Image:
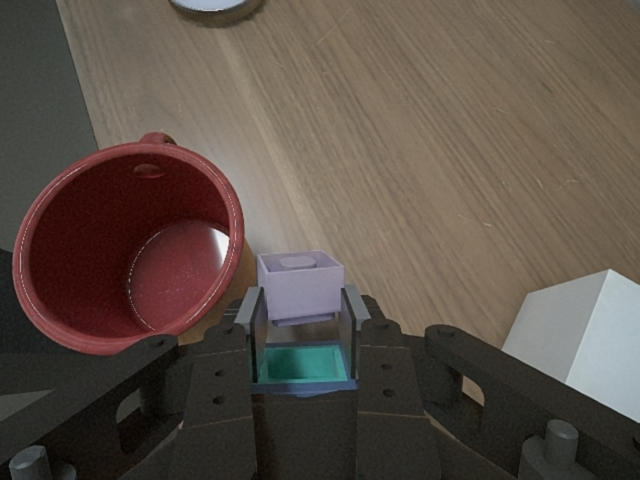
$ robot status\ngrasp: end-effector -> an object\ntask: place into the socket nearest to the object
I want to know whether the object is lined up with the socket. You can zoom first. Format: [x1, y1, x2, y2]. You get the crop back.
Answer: [230, 220, 420, 410]
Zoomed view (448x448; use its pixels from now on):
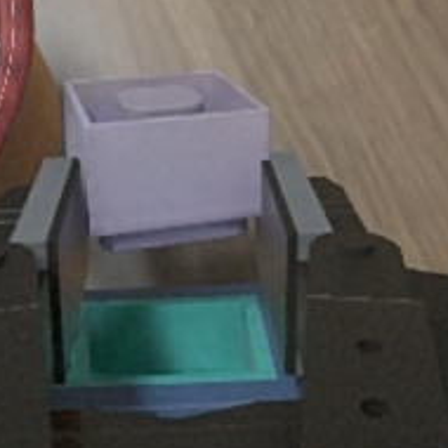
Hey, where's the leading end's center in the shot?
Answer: x=162, y=216
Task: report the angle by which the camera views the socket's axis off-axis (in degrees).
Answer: 67°
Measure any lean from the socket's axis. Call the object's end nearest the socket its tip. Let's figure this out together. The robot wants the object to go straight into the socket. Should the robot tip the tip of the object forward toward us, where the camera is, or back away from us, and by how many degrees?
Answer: Forward toward us, 8 degrees.
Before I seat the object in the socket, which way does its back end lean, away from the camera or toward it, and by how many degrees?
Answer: Toward the camera, by 8 degrees.
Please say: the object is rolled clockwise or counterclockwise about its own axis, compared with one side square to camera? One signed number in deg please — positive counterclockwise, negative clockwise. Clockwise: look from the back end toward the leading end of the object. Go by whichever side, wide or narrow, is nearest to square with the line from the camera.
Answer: 12
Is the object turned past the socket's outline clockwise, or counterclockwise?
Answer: counterclockwise
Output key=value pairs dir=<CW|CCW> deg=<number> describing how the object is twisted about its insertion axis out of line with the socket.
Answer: dir=CCW deg=14
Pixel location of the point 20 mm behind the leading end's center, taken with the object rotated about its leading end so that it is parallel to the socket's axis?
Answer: x=160, y=111
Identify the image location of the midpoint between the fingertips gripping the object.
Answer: x=172, y=219
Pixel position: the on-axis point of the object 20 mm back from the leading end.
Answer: x=160, y=114
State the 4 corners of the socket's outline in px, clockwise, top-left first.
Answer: x=87, y=306, x=242, y=301, x=257, y=371, x=67, y=379
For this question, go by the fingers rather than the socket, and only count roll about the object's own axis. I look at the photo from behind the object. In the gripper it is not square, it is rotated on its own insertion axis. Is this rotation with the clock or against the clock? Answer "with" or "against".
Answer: against
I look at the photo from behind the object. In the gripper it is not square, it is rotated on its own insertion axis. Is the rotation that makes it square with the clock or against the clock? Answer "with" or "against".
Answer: with
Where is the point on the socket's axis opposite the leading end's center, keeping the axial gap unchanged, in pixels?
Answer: x=161, y=216
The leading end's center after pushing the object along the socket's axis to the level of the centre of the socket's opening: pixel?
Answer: x=165, y=335
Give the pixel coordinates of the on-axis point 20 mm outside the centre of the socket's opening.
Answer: x=161, y=233
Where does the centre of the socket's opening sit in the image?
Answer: x=164, y=336
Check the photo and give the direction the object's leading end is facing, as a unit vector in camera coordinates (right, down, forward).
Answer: [0.01, 0.98, 0.20]
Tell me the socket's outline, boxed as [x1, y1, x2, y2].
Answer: [67, 301, 257, 379]
